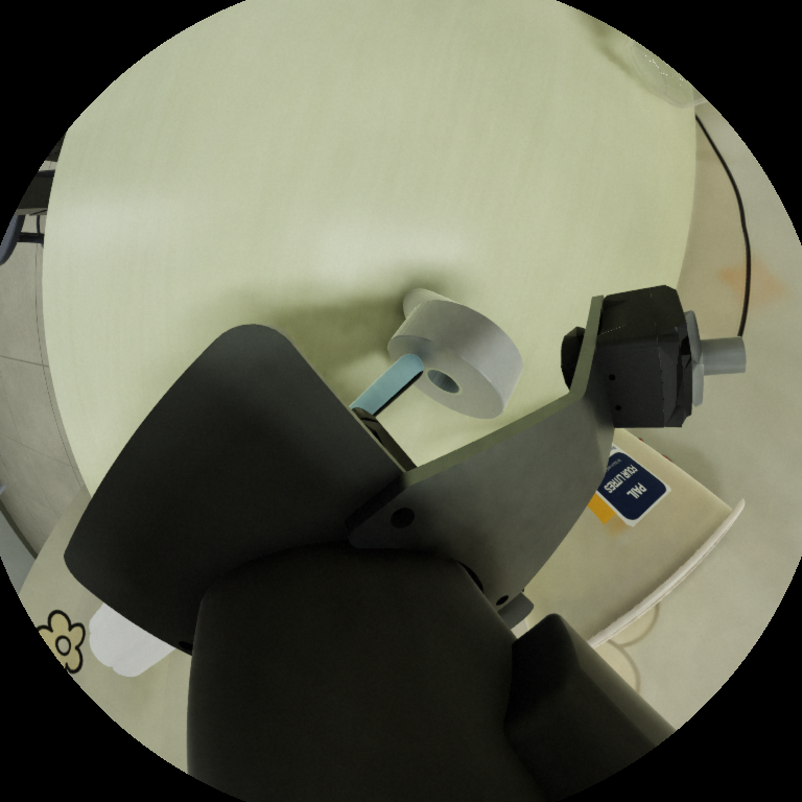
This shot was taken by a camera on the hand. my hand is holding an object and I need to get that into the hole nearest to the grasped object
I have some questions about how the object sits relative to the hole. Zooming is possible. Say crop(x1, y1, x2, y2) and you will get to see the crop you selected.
crop(320, 290, 480, 450)
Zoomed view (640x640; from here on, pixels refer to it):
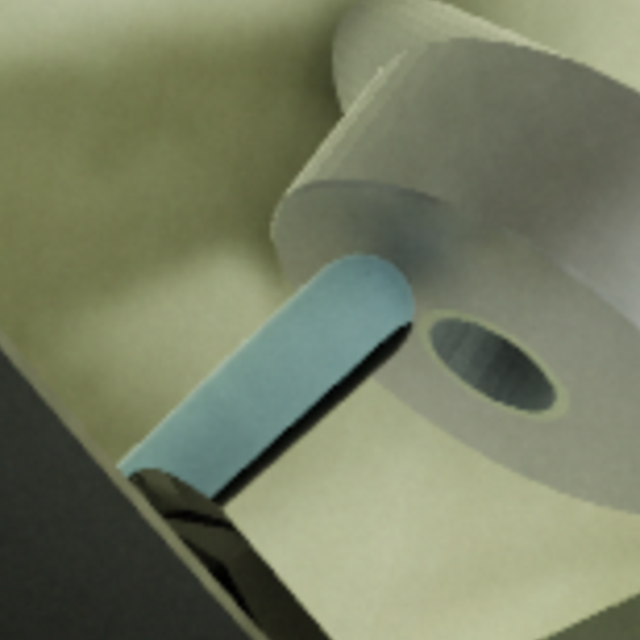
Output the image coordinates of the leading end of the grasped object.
(396, 275)
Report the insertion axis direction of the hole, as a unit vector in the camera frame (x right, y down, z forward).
[0.54, -0.80, 0.24]
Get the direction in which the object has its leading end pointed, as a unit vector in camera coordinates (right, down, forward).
[0.71, -0.65, 0.27]
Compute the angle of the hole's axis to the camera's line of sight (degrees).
68.3
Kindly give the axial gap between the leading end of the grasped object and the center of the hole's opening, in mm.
1
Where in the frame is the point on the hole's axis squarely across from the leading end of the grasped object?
(486, 373)
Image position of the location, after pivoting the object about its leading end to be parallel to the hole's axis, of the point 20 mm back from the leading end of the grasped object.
(306, 409)
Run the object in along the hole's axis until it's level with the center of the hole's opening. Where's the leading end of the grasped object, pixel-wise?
(401, 268)
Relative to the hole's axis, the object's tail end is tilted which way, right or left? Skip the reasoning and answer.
left
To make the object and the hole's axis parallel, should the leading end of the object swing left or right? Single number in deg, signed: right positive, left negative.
-13.0
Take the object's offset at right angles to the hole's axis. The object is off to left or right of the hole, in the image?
Left
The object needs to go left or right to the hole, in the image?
Right
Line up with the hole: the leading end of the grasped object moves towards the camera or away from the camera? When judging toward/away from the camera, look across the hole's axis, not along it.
away
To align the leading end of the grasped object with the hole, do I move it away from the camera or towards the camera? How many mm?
10 mm away
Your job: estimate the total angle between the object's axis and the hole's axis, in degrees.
13.3
